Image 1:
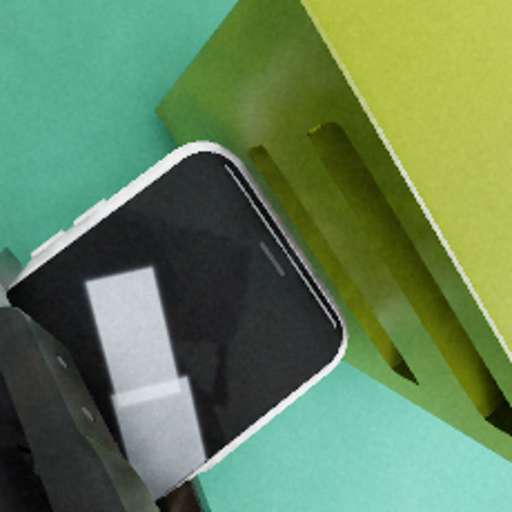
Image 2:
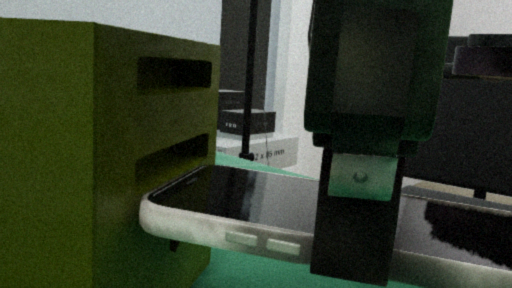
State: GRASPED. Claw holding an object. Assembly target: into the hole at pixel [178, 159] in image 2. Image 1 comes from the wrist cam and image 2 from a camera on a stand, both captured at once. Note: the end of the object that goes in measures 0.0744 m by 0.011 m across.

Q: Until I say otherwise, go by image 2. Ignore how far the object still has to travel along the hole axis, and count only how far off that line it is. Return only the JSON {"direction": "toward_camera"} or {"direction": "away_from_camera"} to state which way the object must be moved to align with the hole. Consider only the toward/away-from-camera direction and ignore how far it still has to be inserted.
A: {"direction": "away_from_camera"}

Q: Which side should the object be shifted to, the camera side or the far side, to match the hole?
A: The far side, 8.5 mm.

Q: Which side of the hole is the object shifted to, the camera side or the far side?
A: The camera side, 8.5 mm.

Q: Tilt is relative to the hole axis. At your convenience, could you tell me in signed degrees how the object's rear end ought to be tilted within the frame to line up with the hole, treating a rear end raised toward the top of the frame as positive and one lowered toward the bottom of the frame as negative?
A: +3°

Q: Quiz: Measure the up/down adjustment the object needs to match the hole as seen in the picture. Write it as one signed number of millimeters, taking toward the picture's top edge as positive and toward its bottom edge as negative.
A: +12.7 mm

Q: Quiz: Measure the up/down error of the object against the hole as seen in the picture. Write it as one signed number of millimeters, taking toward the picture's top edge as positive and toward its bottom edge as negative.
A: -12.7 mm
